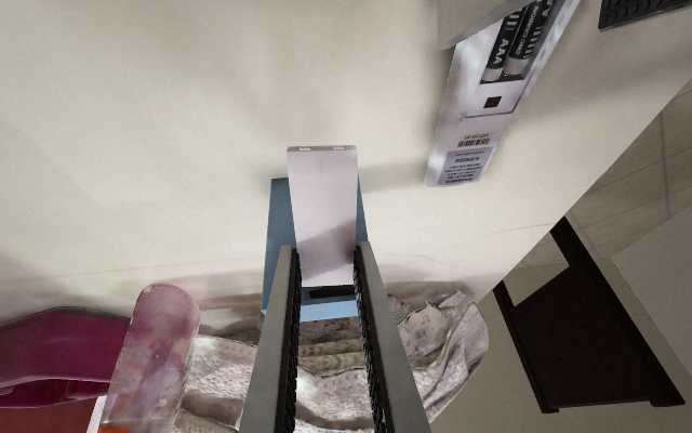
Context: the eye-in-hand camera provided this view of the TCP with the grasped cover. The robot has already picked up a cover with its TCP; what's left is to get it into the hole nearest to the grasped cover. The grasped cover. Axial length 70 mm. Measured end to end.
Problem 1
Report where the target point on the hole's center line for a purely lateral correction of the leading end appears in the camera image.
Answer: (333, 283)
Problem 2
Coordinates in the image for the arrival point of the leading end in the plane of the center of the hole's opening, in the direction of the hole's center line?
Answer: (329, 290)
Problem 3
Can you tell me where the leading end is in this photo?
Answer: (327, 284)
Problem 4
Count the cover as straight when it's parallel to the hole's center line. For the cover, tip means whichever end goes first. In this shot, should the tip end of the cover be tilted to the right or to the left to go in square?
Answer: It should be tilted to the right.
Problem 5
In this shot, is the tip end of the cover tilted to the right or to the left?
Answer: It's tilted to the left.
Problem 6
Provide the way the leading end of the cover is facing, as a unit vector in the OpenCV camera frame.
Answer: [-0.01, 0.82, 0.57]
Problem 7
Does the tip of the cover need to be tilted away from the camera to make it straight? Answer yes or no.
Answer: yes
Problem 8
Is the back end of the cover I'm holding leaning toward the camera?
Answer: No.
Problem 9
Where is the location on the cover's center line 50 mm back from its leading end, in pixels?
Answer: (324, 196)
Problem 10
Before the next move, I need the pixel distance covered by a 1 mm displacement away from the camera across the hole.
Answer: 1.9
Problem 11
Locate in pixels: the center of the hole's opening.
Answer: (335, 290)
